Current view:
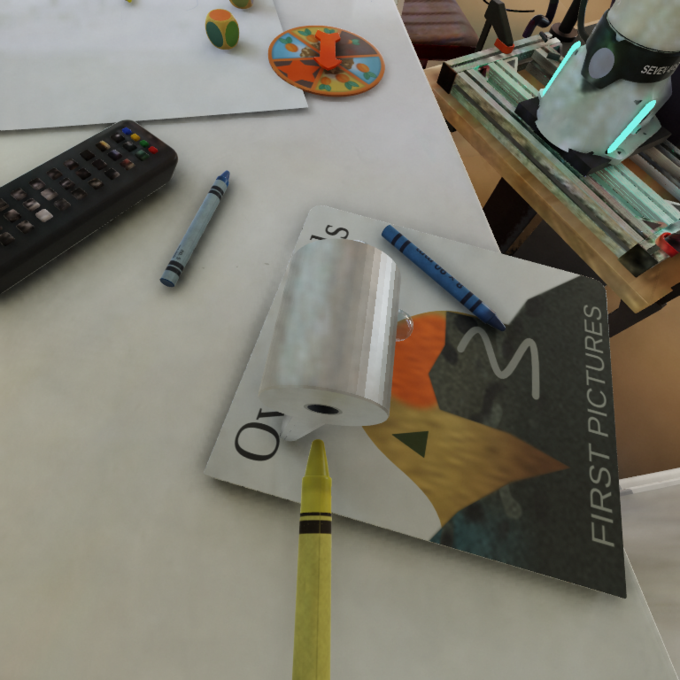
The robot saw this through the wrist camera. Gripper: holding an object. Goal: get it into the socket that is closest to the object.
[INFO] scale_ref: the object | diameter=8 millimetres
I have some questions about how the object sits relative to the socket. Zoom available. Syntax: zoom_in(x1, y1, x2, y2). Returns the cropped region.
zoom_in(210, 350, 430, 570)
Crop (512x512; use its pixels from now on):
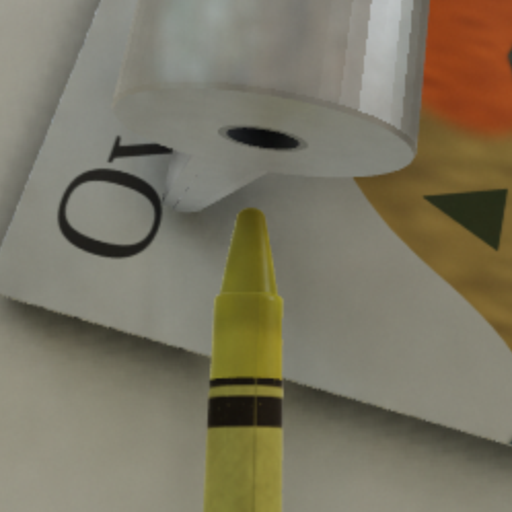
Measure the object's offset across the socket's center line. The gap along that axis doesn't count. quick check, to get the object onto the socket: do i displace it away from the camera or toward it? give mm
toward the camera, 4.3 mm
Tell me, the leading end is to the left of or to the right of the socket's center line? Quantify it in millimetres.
0.0 mm
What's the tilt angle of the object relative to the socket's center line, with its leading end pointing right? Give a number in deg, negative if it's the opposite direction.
-8
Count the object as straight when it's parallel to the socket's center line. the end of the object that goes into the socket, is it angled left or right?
left
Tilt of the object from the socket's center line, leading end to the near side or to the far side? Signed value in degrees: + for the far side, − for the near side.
6
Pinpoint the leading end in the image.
[251, 208]
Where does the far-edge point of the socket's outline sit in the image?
[261, 147]
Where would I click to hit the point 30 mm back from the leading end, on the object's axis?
[242, 501]
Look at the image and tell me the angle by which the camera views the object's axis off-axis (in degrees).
75°
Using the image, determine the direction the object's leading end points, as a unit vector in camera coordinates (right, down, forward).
[0.00, -0.86, 0.51]
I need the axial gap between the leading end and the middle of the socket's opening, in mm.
7.5 mm
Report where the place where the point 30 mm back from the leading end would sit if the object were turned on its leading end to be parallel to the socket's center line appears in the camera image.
[203, 496]
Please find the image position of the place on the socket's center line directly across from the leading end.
[252, 201]
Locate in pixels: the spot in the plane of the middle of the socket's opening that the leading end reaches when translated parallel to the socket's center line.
[261, 147]
